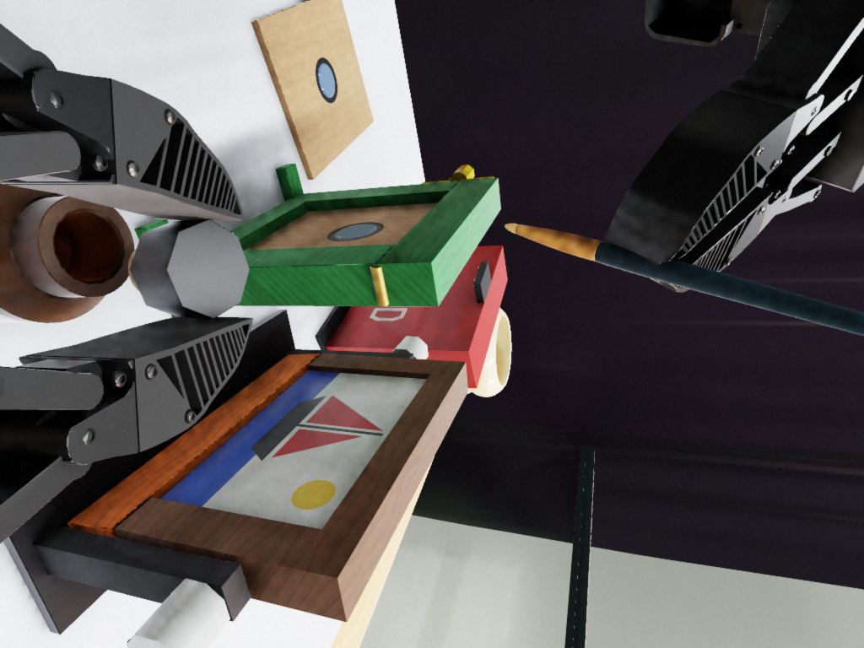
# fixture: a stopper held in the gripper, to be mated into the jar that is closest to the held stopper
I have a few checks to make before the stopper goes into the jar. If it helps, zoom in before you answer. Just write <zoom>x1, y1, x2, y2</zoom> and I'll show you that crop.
<zoom>0, 110, 310, 420</zoom>
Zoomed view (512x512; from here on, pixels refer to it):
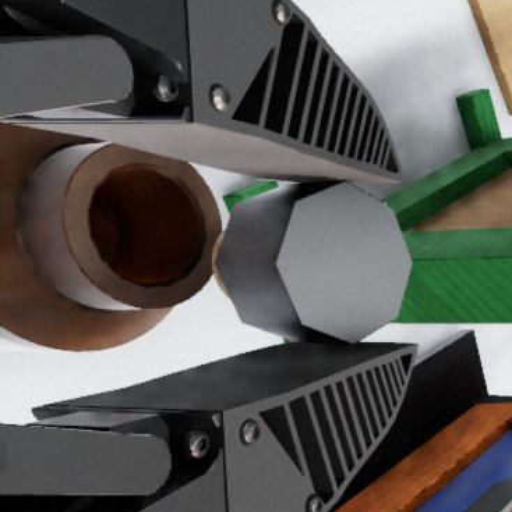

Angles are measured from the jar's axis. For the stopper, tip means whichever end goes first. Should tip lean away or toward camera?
toward

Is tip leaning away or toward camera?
away

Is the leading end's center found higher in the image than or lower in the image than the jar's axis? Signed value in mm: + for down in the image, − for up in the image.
9

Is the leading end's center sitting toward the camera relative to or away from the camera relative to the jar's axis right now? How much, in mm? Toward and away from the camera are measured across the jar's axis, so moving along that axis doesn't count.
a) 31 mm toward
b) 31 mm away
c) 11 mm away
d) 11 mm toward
c

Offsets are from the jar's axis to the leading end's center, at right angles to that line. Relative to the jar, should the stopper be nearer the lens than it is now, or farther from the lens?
Nearer

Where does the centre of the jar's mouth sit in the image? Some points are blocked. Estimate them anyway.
(150, 225)

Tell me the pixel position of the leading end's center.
(255, 264)

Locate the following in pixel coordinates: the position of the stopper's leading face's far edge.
(297, 261)

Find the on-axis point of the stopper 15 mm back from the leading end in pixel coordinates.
(302, 263)

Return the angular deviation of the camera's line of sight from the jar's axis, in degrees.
37.5

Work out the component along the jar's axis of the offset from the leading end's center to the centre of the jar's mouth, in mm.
14

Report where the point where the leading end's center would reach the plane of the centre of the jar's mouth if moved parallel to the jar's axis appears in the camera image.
(205, 265)

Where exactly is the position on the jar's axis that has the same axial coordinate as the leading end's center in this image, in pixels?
(202, 223)
